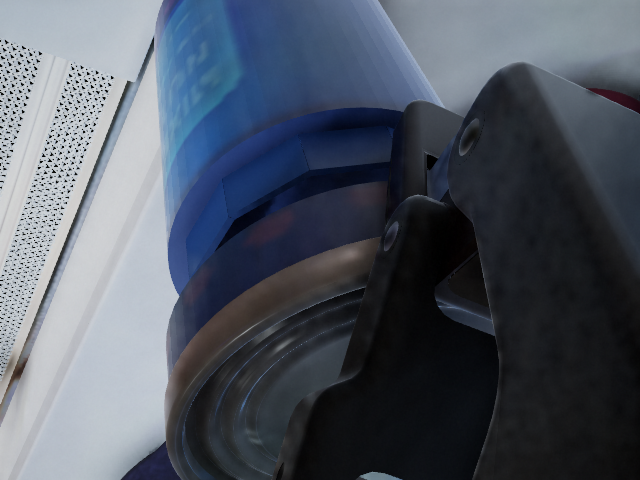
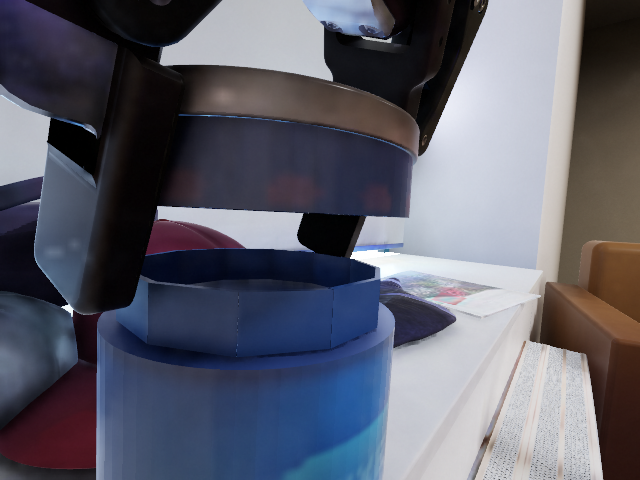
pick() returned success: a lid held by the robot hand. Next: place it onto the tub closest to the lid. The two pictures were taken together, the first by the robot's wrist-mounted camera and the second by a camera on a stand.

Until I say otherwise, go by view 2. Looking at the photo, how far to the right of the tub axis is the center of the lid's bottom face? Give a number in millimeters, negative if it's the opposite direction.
-0.1
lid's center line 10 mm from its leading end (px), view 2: [264, 172]

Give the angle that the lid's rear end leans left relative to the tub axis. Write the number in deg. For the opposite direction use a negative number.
0
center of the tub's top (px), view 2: [262, 261]

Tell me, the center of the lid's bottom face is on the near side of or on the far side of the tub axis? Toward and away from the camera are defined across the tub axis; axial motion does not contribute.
near side

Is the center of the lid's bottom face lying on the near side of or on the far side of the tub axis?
near side

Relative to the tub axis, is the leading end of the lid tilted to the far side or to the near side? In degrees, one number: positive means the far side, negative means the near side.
0
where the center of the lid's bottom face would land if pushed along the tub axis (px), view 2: [261, 263]
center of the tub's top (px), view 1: [346, 288]
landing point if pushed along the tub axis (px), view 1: [342, 279]
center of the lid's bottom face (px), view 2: [263, 211]
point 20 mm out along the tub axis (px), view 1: [371, 364]
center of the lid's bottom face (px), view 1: [358, 330]
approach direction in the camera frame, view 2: [-0.05, 1.00, 0.08]
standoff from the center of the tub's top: 13.7 mm
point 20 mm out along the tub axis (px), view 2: [264, 187]
